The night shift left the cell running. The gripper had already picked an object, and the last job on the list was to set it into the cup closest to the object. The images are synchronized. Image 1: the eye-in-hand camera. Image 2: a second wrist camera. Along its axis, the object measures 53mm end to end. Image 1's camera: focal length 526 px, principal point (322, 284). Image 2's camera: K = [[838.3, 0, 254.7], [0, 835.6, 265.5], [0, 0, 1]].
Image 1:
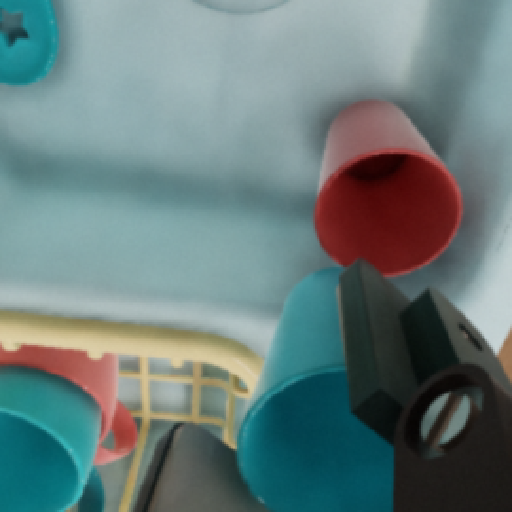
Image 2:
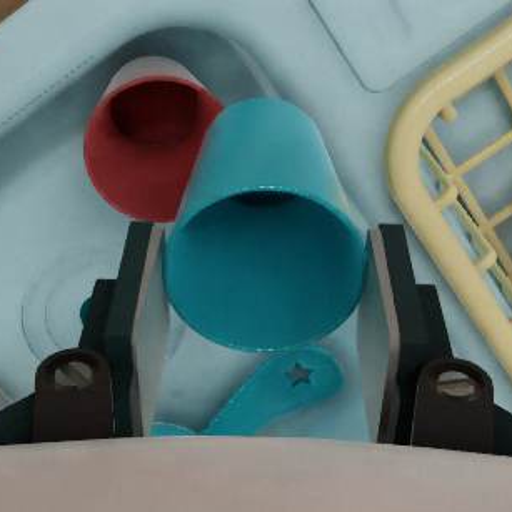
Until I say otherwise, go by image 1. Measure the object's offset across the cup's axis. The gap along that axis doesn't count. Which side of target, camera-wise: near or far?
Far.
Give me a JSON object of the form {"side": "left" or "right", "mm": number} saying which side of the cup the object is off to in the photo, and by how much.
{"side": "left", "mm": 17.5}
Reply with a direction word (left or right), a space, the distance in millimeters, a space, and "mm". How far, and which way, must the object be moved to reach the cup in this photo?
right 17.5 mm
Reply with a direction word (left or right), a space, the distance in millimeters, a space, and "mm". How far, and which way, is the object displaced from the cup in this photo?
left 17.5 mm
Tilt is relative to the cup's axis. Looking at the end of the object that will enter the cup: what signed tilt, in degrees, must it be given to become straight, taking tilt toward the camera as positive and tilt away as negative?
12°
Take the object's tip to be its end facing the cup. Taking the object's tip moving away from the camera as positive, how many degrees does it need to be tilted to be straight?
-12°
